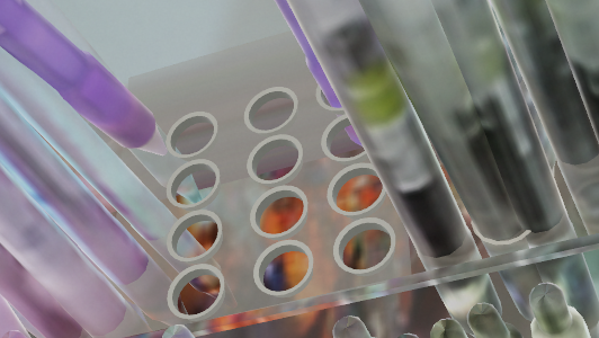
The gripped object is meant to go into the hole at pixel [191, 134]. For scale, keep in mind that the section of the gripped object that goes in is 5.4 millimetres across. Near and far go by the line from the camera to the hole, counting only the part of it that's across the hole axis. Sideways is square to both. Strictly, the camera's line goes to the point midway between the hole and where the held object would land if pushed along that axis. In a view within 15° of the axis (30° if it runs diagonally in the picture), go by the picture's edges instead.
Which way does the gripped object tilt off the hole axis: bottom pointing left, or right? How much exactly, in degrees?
7 degrees right
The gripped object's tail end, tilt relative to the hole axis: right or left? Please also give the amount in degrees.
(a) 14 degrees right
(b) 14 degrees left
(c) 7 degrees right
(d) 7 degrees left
d
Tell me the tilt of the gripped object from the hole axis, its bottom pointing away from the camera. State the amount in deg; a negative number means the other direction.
12
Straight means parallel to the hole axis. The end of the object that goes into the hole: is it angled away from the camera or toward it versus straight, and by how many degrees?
Away from the camera, 12°
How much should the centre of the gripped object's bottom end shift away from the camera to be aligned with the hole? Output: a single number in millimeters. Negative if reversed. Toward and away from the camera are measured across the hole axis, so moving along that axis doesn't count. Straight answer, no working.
4
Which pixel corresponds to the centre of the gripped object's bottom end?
[165, 153]
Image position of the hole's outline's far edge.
[181, 121]
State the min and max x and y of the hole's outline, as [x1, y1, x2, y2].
[169, 115, 213, 153]
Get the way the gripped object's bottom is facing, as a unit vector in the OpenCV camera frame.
[0.38, 0.35, 0.86]
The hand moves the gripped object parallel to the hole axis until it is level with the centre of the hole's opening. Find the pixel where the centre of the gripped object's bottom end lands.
[172, 162]
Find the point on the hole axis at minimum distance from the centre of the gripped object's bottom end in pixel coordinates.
[185, 125]
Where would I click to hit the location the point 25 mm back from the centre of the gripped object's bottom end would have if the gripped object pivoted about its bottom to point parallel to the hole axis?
[116, 88]
